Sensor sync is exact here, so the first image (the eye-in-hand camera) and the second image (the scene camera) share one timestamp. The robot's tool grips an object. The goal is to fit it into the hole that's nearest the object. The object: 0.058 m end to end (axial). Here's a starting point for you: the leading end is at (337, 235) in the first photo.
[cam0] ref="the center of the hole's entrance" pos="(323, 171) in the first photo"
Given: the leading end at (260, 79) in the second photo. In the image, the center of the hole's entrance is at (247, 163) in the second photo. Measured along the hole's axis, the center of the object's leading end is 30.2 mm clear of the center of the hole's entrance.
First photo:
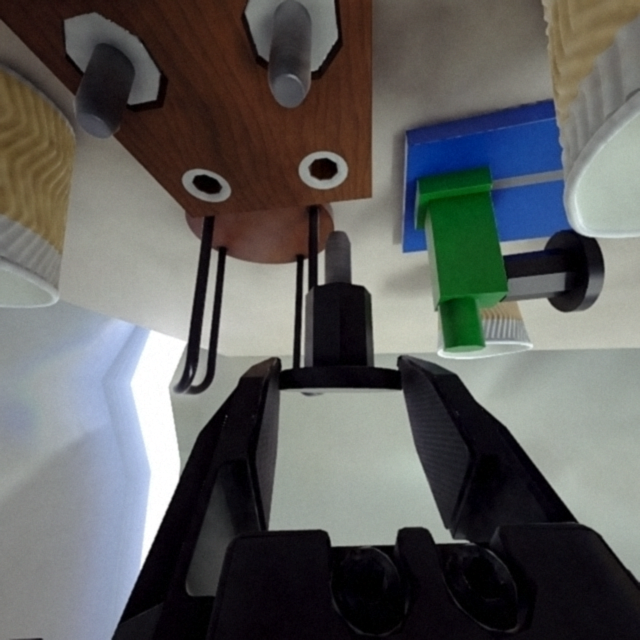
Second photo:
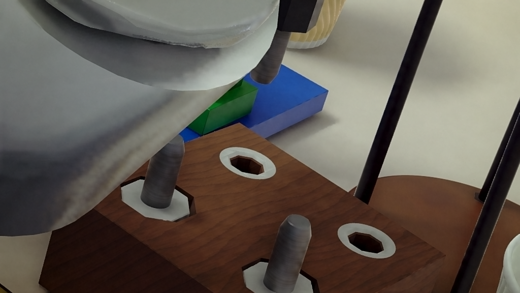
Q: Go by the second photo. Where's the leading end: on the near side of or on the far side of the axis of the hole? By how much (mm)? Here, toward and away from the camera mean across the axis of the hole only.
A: 3.1 mm to the far side

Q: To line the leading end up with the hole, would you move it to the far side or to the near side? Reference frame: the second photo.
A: near side

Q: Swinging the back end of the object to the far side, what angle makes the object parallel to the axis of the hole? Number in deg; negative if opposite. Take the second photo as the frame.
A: -0.5
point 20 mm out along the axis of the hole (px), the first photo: (323, 213)
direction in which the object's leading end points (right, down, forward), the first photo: [0.01, -0.96, 0.27]
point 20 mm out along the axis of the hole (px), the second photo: (263, 113)
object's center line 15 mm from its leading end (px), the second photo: (273, 40)
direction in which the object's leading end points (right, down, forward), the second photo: [-0.28, 0.84, 0.46]
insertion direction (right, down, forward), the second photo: [-0.27, 0.84, 0.46]
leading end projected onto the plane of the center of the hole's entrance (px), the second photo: (236, 154)
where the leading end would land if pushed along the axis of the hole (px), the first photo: (336, 170)
